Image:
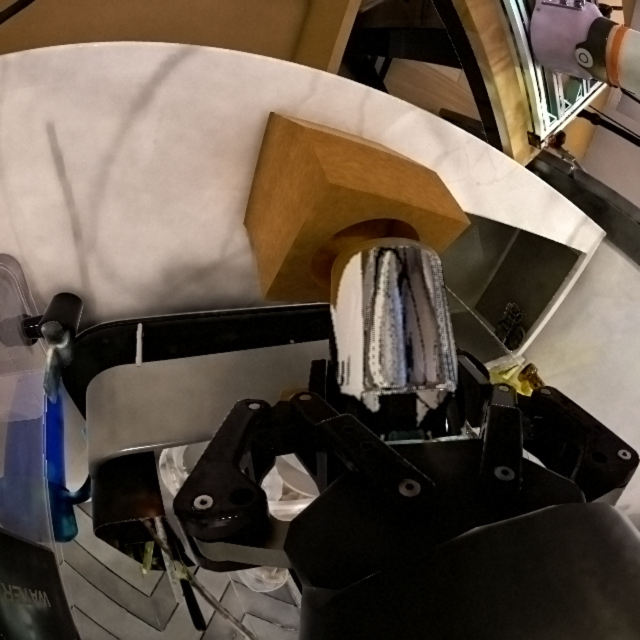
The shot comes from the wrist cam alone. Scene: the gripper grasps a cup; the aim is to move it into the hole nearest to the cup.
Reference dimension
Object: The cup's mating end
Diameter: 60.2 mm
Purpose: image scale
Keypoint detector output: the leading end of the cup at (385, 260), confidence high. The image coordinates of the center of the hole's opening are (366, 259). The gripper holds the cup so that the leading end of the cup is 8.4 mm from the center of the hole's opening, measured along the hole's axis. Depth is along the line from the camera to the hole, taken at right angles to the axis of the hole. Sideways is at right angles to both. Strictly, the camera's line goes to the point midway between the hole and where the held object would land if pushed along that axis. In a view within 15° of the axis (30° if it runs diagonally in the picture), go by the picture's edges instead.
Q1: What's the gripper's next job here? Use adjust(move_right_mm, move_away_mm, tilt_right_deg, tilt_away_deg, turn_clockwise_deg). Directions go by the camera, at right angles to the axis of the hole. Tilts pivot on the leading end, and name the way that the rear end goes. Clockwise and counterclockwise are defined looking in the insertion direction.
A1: adjust(-9.6, 5.3, 16, -7, 0)

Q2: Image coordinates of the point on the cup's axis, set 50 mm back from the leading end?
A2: (392, 353)

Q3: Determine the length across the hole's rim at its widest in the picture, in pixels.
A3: 114 px

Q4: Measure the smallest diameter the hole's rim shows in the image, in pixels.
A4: 65 px

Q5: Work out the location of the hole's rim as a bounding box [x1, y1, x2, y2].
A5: [310, 218, 419, 291]

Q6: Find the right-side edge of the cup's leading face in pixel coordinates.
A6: (435, 254)

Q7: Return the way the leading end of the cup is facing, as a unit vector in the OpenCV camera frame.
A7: [-0.01, -0.97, 0.26]

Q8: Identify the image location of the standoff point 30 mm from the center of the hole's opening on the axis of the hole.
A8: (384, 304)

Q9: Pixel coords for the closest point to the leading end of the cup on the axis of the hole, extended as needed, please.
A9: (371, 271)

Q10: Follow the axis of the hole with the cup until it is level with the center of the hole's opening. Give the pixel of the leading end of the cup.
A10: (380, 248)

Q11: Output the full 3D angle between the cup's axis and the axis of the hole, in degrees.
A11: 18°
